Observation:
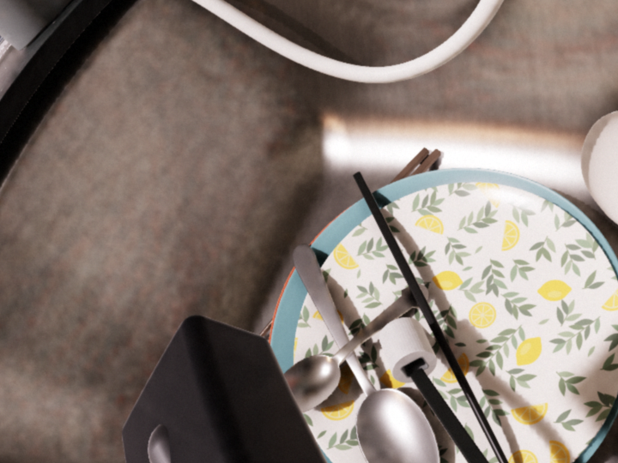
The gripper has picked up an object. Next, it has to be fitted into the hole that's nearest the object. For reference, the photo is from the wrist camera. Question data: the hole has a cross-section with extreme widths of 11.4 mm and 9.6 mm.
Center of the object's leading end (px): (416, 373)
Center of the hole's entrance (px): (414, 367)
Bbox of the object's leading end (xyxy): [408, 366, 424, 379]
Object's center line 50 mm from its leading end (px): (469, 450)
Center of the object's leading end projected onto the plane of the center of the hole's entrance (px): (414, 368)

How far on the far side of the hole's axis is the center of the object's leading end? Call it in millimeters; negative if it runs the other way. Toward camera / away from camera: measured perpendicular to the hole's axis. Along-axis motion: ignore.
0.7

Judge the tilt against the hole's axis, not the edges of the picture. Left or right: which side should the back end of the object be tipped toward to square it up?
Left

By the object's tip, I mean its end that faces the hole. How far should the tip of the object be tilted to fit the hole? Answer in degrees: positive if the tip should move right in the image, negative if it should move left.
+9°
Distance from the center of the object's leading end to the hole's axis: 0.8 mm
